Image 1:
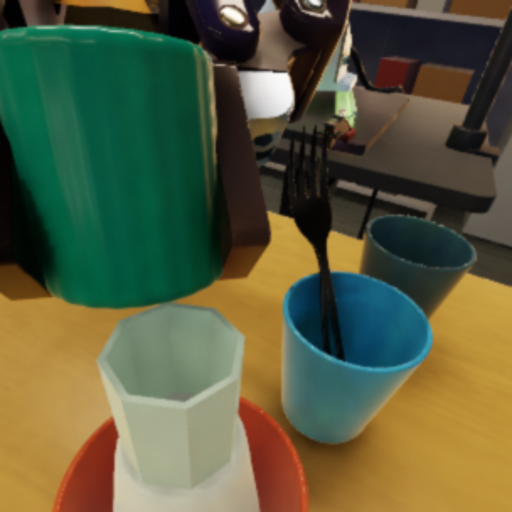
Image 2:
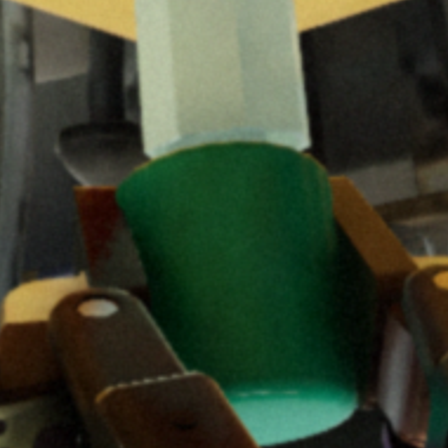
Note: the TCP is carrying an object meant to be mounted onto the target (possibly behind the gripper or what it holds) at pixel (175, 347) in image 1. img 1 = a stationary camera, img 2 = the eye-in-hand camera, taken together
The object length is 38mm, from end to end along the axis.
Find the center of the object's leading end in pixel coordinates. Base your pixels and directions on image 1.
(142, 274)
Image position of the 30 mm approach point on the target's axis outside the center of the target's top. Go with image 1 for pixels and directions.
(164, 207)
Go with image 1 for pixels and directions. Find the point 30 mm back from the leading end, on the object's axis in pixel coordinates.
(115, 108)
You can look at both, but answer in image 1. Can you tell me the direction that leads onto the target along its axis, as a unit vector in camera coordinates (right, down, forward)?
[-0.10, 0.76, 0.64]
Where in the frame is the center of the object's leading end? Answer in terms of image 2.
(220, 190)
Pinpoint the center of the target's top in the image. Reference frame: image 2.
(228, 149)
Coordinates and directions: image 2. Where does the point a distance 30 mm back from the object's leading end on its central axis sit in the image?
(239, 372)
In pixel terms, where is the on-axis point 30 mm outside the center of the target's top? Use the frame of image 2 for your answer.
(242, 324)
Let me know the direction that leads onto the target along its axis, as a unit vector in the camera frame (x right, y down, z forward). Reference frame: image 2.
[-0.04, -0.95, 0.31]
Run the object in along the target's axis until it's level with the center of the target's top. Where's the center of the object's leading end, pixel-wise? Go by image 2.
(215, 131)
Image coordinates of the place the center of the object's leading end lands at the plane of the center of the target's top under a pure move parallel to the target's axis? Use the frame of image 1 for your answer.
(146, 309)
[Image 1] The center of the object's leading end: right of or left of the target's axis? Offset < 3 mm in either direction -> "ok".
left
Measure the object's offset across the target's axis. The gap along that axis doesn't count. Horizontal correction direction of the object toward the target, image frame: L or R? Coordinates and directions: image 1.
R
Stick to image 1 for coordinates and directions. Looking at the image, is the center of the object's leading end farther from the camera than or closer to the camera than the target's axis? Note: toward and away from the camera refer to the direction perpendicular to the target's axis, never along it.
farther
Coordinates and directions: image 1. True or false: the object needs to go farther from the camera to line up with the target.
False
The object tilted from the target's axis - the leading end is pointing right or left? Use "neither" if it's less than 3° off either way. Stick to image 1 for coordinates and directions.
neither
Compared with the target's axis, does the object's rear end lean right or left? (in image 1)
left
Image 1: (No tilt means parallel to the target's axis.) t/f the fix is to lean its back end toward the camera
true
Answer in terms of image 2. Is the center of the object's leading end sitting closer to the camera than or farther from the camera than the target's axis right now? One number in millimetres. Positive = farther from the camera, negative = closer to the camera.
-13.3
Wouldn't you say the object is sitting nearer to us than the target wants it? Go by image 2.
Yes
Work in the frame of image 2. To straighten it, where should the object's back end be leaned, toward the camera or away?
It should be leaned away from the camera.
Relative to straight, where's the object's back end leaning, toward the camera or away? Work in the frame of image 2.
It's leaning toward the camera.
